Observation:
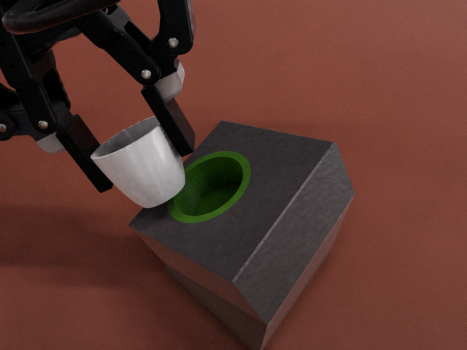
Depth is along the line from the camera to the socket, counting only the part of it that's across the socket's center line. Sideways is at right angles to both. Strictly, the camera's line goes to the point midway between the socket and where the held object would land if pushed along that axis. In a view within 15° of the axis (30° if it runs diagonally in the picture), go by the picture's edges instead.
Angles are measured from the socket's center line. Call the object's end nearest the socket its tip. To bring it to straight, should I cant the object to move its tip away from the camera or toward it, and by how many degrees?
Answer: Tip away from the camera, 16°

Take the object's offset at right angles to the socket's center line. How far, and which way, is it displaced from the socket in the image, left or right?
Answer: 22 mm left
